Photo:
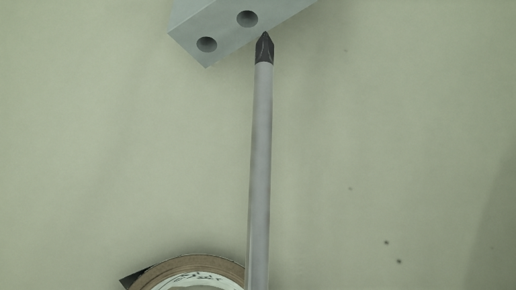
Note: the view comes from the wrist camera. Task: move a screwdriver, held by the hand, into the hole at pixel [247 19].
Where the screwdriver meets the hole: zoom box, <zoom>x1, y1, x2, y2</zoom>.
<zoom>190, 0, 340, 150</zoom>
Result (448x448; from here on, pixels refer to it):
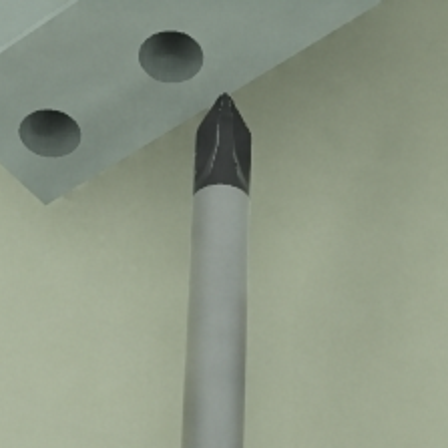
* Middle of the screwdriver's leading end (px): (224, 96)
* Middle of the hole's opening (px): (170, 57)
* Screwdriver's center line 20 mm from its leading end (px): (216, 283)
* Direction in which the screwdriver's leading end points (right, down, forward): [0.04, -0.86, 0.52]
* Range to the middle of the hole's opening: 17.2 cm
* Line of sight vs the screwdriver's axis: 49°
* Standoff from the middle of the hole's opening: 8.8 mm
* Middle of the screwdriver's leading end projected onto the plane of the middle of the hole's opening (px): (228, 36)
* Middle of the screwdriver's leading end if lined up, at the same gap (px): (165, 117)

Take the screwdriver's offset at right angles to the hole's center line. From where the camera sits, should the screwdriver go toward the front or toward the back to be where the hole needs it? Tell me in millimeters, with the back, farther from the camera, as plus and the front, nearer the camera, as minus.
+2.8 mm

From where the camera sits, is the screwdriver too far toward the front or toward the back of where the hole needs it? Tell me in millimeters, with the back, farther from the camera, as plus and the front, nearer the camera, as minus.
-2.8 mm

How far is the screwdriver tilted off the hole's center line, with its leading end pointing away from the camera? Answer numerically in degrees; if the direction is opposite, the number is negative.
-11
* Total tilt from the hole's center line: 11°
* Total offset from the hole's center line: 5.8 mm
